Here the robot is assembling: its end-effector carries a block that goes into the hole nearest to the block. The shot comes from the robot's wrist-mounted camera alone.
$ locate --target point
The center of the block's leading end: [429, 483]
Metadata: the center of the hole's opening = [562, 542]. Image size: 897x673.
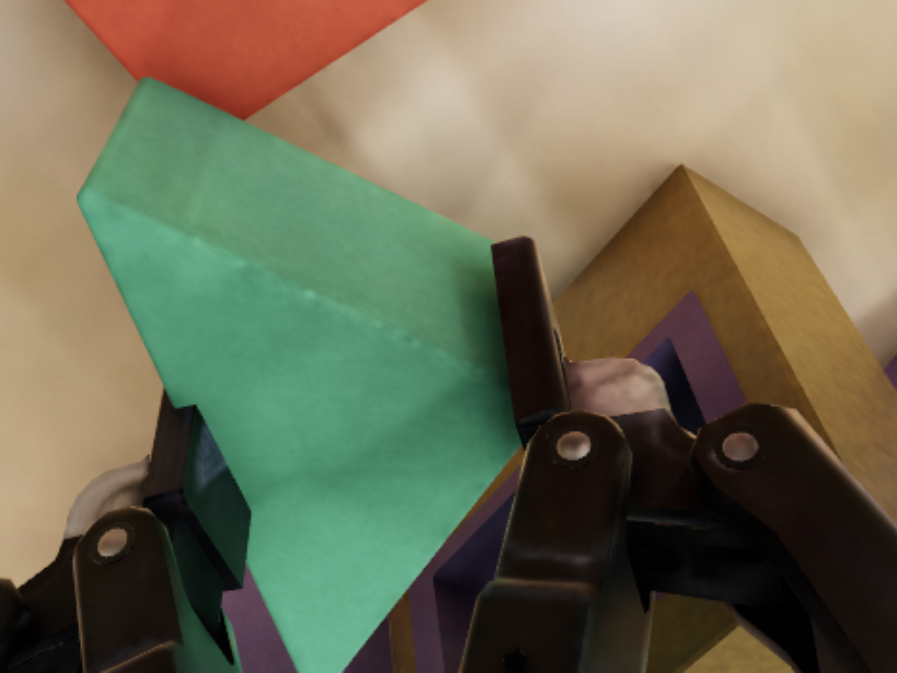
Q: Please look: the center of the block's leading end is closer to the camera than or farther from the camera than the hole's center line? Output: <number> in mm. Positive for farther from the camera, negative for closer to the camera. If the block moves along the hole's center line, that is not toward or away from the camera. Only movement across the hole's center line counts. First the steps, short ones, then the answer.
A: Leading end at [429, 483], hole at [562, 542]
Gap along the axis ≈ 35.9 mm
Pushed straight in, it lands at [591, 553]
Its miss has a component of 30.9 px closer to the camera
Scale that way ≈ 3.31 px/mm
Offset = 30.9 / 3.31 = 9.3 mm
Answer: -9.3
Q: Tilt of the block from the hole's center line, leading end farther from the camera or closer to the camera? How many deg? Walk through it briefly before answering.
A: If it were straight, the block would be seen about 61° from end-on
It's seen about 71° from end-on
Its rear end leans 71 - 61 = 10° farther from the camera, so its leading end points closer to the camera
Answer: Closer, 10 degrees
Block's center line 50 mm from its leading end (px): [151, 364]
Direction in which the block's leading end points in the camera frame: [0.87, 0.43, 0.23]
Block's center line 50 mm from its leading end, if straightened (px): [160, 367]
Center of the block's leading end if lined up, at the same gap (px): [404, 474]
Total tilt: 10 degrees
